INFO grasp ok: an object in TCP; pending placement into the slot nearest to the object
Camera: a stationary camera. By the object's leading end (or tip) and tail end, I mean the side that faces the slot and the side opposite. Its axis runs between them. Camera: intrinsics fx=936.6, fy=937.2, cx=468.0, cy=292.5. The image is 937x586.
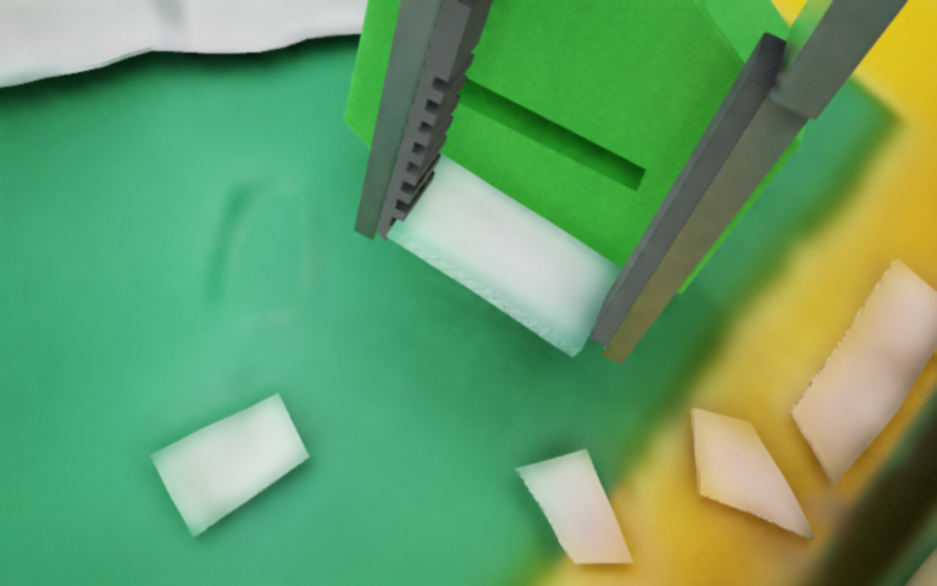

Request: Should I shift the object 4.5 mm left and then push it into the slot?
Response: Not yet. Turn the object 9.9° counterclockwise, as seen from its tail end. Then make that move, and slide it straight in.
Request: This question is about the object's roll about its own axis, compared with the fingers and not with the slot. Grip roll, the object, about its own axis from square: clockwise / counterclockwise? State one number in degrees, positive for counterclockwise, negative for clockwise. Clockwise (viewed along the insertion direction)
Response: -11.4
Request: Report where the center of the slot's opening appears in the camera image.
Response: [545, 132]
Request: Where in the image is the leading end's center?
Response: [529, 213]
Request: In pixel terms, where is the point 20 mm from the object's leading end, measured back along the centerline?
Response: [488, 292]
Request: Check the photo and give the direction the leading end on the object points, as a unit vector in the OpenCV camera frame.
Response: [0.37, -0.69, 0.62]
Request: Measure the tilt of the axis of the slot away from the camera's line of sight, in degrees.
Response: 42.2°
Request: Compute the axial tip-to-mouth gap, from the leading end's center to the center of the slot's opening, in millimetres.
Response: 20.9 mm
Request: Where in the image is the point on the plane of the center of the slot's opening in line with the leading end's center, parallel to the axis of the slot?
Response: [567, 142]
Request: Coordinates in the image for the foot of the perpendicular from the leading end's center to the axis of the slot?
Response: [506, 203]
